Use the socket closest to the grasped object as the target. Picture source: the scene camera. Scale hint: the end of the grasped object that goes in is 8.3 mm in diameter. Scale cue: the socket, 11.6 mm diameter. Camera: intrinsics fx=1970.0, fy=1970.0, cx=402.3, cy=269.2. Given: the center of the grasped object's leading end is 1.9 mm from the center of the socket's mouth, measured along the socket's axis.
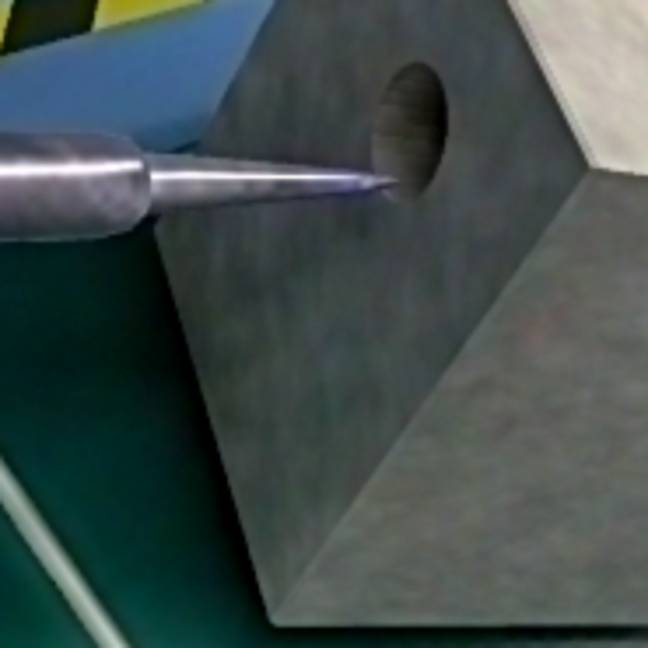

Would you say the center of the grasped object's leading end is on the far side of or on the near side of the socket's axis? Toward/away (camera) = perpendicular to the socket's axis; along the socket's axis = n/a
Near side
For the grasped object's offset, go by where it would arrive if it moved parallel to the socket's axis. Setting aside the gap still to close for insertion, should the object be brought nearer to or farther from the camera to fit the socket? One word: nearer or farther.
farther
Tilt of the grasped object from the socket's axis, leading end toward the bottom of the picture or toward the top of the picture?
Up
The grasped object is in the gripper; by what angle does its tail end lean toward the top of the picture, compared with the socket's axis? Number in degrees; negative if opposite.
-8
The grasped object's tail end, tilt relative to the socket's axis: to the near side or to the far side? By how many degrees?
8° to the far side
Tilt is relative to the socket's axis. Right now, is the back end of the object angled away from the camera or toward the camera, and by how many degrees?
Away from the camera, 8 degrees
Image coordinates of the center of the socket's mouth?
(408, 133)
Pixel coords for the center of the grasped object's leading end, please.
(397, 181)
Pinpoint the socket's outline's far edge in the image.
(373, 128)
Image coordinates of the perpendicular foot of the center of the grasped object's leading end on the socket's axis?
(388, 129)
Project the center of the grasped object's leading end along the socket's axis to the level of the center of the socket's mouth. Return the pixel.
(417, 184)
